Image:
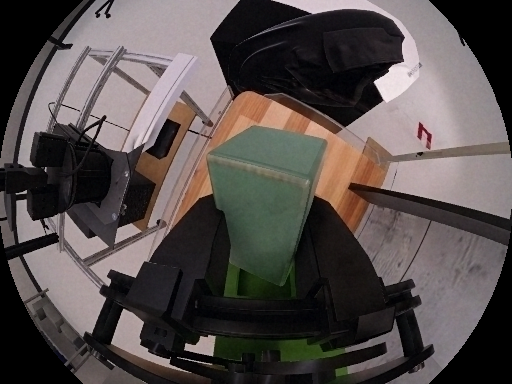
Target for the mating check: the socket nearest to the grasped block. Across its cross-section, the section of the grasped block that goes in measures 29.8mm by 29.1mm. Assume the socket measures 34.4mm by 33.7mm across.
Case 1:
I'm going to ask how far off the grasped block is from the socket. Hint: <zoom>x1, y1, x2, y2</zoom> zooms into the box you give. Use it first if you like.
<zoom>100, 70, 390, 360</zoom>
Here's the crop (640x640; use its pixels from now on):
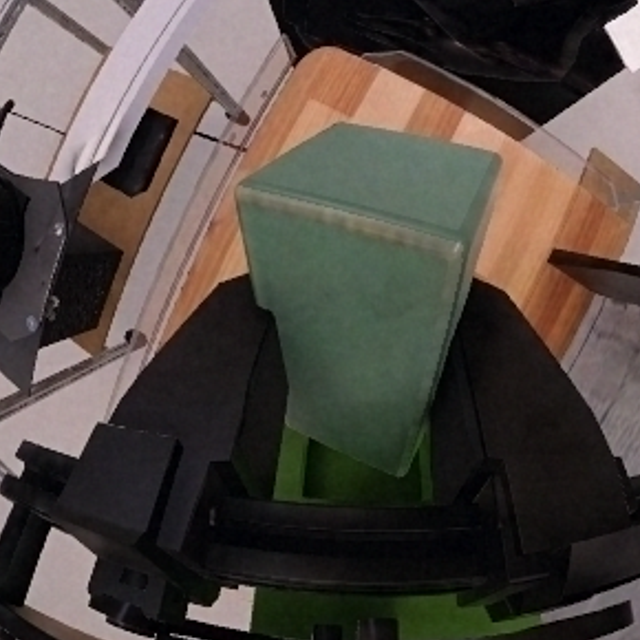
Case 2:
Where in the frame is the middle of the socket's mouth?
(365, 445)
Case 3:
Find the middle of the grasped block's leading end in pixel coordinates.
(369, 407)
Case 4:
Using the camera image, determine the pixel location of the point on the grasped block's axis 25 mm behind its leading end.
(374, 340)
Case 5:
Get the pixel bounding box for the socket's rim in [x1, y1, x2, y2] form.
[297, 394, 431, 499]
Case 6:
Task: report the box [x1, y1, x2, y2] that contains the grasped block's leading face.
[284, 345, 445, 481]
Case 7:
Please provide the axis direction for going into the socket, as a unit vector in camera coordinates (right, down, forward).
[-0.01, 0.80, 0.59]
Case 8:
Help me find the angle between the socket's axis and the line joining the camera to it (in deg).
28.1
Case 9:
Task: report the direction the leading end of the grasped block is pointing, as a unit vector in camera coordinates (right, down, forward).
[0.01, 0.78, 0.63]
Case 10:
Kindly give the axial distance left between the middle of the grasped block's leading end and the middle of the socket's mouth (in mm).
19
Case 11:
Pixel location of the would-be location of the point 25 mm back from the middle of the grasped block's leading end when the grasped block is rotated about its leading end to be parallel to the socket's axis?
(376, 336)
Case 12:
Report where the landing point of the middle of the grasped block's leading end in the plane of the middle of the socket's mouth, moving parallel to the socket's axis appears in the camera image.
(364, 444)
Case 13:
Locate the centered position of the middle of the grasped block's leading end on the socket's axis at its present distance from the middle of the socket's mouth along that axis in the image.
(370, 407)
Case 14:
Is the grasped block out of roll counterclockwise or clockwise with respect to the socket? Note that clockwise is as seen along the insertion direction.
Clockwise
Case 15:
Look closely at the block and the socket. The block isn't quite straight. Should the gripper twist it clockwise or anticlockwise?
anticlockwise
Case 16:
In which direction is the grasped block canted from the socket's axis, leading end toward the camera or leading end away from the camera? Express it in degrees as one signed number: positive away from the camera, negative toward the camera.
2.8
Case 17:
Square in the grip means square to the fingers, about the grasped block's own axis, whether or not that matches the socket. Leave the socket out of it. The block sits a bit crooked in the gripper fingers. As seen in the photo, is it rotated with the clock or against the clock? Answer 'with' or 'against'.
with
